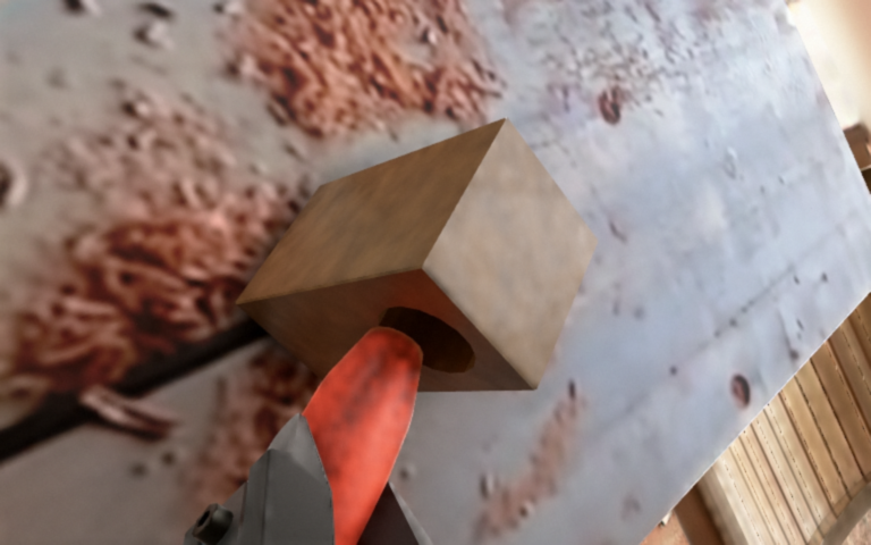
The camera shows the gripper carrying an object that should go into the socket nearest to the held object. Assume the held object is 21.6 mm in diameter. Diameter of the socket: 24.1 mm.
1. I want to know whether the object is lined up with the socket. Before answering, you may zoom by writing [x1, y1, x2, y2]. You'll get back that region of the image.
[230, 220, 520, 510]
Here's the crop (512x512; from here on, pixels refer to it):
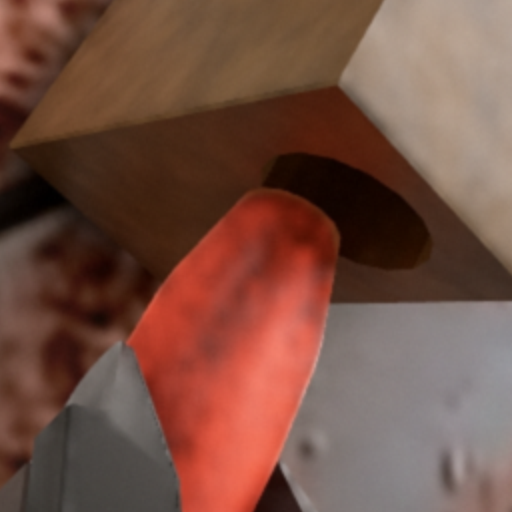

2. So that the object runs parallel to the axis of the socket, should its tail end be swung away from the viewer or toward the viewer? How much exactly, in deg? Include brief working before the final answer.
If it were straight, the object would be seen about 65° from end-on
It's seen about 60° from end-on
Its tail end leans 65 - 60 = 5° toward the viewer, so its leading end points away from the viewer
=> 5 degrees away

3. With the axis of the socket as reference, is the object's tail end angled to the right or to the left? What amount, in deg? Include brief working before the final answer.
Leading end at (290, 222)
20 mm back along its center line: (223, 354)
If it were straight, that would be at (216, 355)
The difference has a component of 6.2 px to the right
At about 8.38 px/mm, that's 6.2 / 8.38 = 0.7 mm
Its tail end leans asin(0.7 / 20) = 2° that way, so its leading end points to the left
=> 2 degrees right

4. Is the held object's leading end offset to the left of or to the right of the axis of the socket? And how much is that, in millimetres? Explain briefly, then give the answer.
Leading end at (290, 222), socket at (345, 213)
Gap along the axis ≈ 4.1 mm
Pushed straight in, it lands at (303, 197)
Its miss has a component of 43.9 px to the left
Scale that way ≈ 7.76 px/mm
Offset = 43.9 / 7.76 = 5.7 mm
=> 5.7 mm left

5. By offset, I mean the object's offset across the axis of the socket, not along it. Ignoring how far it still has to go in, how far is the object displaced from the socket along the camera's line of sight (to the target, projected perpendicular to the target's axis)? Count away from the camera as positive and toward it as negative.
+1.7 mm

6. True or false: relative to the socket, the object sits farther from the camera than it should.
True

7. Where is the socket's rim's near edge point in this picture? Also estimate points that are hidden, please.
(368, 173)

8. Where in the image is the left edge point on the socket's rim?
(261, 167)

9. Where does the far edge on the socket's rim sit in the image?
(324, 249)

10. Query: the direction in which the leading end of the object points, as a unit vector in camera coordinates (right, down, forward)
[0.36, -0.72, 0.59]

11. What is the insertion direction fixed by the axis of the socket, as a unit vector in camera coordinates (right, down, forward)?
[0.41, -0.74, 0.53]

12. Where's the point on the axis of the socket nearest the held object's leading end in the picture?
(331, 239)
